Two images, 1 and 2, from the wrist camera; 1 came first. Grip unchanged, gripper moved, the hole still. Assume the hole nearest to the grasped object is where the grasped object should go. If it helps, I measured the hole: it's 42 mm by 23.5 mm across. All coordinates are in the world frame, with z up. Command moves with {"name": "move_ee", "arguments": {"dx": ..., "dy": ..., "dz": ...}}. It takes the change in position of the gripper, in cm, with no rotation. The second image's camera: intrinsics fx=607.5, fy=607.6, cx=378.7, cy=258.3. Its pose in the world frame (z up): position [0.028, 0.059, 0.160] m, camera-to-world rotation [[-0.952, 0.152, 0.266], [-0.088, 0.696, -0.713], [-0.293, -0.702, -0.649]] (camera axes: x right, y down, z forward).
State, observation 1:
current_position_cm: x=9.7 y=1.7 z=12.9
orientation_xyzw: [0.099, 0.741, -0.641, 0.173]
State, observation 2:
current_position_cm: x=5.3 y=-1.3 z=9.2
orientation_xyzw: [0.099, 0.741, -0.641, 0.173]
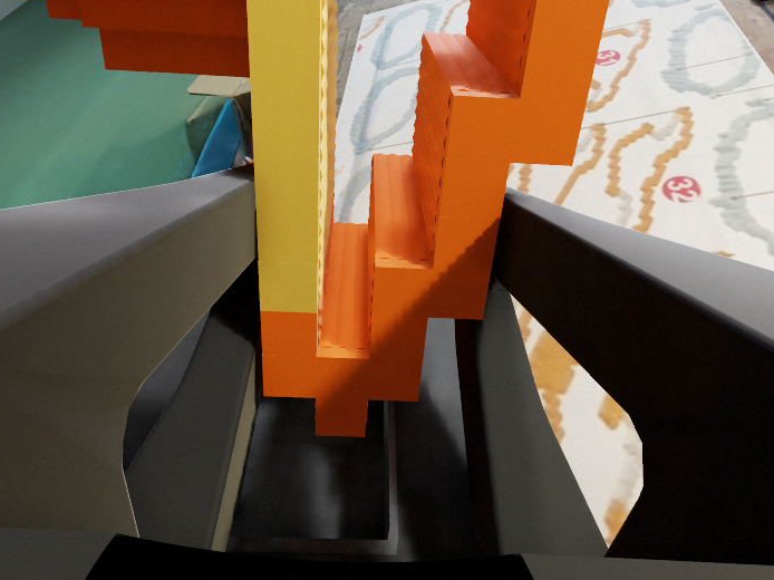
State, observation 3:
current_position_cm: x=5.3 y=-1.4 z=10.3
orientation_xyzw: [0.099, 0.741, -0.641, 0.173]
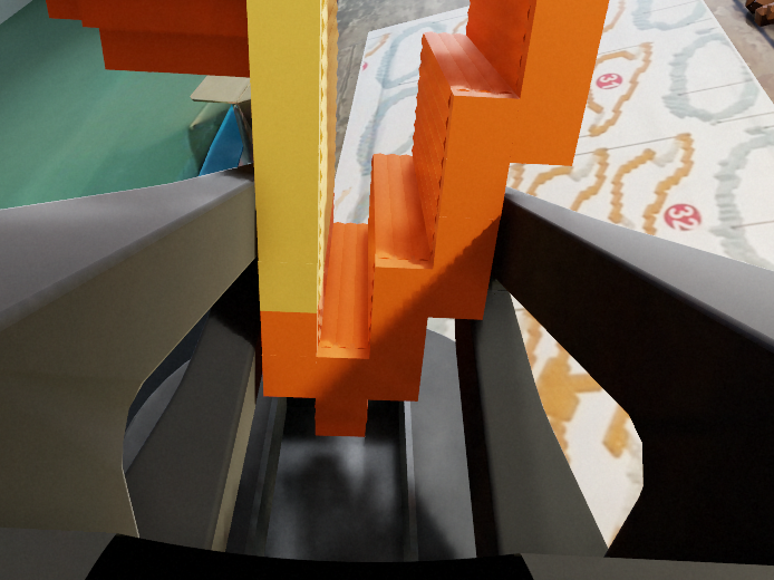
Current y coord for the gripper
-1.4
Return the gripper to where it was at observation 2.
{"name": "move_ee", "arguments": {"dx": 0.0, "dy": 0.1, "dz": -1.1}}
